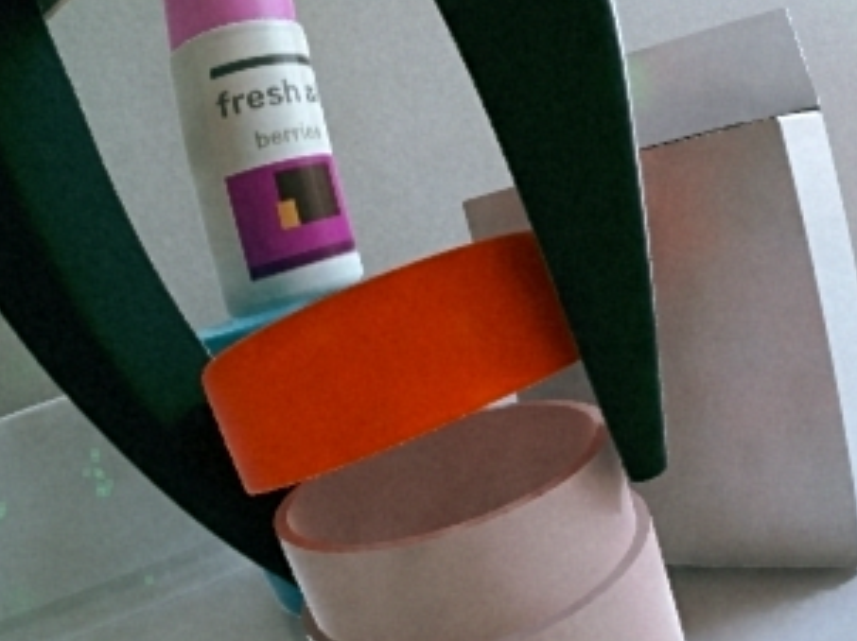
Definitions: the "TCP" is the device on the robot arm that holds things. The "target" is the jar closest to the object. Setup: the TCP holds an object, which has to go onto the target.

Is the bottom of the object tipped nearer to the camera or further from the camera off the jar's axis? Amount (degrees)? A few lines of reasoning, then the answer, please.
If it were straight, the object would be seen about 76° from end-on
It's seen about 87° from end-on
Its upper end leans 87 - 76 = 11° further from the camera, so its bottom points nearer to the camera
Answer: 11° nearer

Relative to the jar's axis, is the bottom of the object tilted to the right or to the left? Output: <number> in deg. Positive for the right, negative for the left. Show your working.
Bottom at [425, 417]
10 mm back along its center line: [398, 352]
If it were straight, that would be at [404, 351]
The difference has a component of 6.6 px to the left
At about 7.03 px/mm, that's 6.6 / 7.03 = 0.9 mm
Its upper end leans asin(0.9 / 10) = 5° that way, so its bottom points to the right
Answer: 5

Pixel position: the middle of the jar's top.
[438, 464]

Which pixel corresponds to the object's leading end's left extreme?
[252, 489]

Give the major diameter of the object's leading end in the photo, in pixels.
387

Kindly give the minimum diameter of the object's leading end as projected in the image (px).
23

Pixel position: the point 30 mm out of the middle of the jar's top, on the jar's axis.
[375, 262]

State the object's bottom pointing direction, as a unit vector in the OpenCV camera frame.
[0.39, 0.92, -0.02]

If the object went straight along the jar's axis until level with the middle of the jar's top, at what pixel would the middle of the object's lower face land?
[440, 462]
